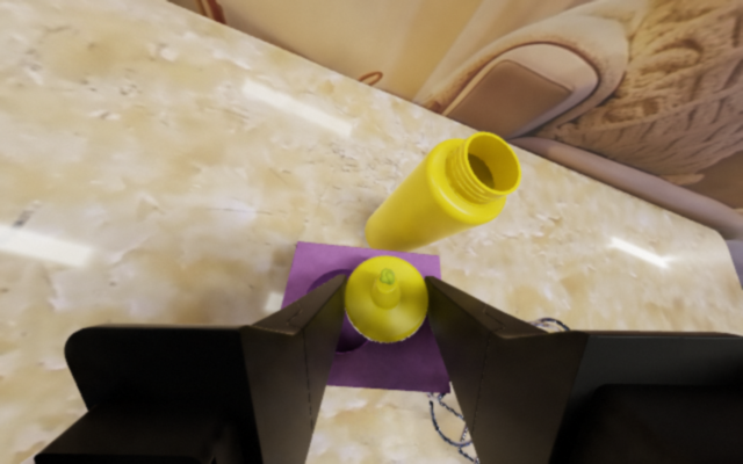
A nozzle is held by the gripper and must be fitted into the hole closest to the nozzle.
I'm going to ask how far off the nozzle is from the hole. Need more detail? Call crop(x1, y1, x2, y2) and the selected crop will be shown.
crop(240, 150, 480, 390)
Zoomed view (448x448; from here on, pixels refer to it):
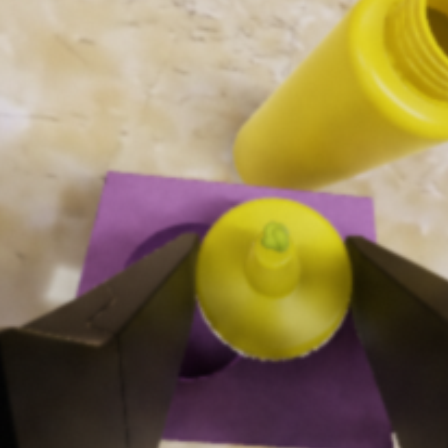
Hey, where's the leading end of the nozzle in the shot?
(272, 281)
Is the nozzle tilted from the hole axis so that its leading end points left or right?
Right
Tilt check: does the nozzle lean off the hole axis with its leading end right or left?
Right
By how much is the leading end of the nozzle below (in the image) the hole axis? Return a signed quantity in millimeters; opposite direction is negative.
-2.1
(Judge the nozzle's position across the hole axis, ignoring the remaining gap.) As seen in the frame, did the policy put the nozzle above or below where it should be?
Above
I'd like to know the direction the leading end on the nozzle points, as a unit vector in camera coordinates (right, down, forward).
[0.05, 0.45, 0.89]
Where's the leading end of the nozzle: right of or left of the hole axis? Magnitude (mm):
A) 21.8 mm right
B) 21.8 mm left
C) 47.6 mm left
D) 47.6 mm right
A
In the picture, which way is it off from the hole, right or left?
right
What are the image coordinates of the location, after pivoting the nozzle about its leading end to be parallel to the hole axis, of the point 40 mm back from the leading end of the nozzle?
(306, 240)
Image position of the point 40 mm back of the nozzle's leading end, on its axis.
(274, 243)
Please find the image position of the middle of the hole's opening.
(191, 294)
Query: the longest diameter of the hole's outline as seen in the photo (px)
159 px
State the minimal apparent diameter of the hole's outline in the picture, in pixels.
150 px
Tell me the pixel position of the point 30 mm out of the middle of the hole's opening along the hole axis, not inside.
(189, 273)
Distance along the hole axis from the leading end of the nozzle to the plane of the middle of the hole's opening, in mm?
Hard to tell when looking along the axis: probably 2 to 15 mm. A look from the side would settle it.
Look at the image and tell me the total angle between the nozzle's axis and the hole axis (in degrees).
9 degrees
